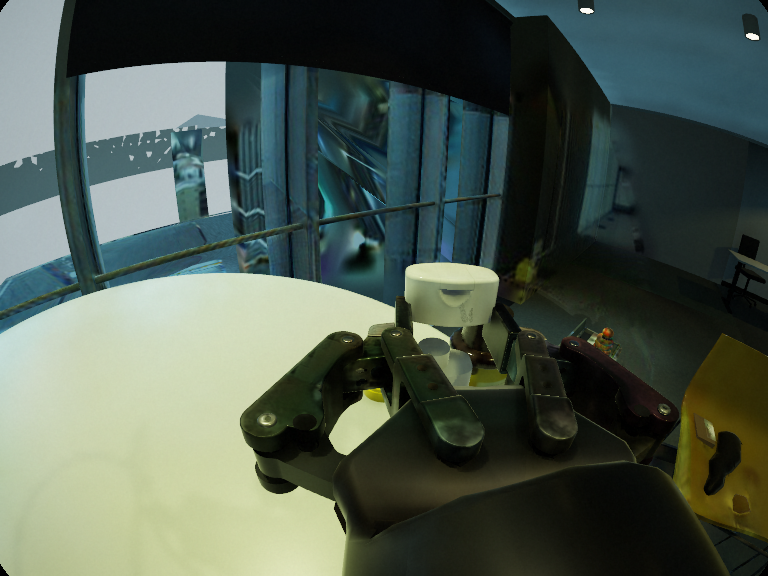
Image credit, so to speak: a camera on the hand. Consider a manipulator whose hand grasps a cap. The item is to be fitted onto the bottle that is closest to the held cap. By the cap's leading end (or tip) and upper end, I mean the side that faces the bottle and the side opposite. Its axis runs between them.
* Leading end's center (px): x=448, y=313
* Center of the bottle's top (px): x=434, y=346
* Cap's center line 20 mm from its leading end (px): x=452, y=277
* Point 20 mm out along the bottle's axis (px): x=437, y=314
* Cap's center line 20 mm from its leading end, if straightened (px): x=452, y=278
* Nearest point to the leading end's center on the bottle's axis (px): x=437, y=312
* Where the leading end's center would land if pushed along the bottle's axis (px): x=444, y=347
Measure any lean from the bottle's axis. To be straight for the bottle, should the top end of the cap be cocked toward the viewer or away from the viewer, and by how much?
Toward the viewer, 4°
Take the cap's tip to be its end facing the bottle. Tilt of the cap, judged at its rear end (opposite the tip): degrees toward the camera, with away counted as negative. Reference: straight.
-4°
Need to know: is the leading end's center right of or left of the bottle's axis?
Right
